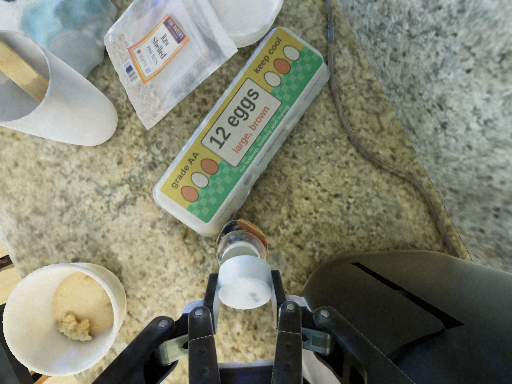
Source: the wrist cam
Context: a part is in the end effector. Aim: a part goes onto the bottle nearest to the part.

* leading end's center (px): (245, 272)
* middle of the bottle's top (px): (240, 266)
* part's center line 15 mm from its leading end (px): (245, 290)
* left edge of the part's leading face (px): (219, 272)
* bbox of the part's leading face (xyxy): [219, 255, 271, 288]
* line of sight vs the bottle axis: 18°
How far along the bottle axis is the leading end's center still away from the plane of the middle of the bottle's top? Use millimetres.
Hard to tell at this size: probably 3 to 24 mm. A closer look would settle it.
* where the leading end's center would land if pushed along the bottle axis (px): (245, 266)
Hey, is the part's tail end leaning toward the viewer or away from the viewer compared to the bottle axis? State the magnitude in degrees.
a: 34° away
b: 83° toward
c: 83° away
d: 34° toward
a
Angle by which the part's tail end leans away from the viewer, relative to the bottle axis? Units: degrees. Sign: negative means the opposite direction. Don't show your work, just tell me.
34
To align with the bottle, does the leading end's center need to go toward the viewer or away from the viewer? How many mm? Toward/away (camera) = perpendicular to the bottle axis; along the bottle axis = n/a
away, 0.3 mm
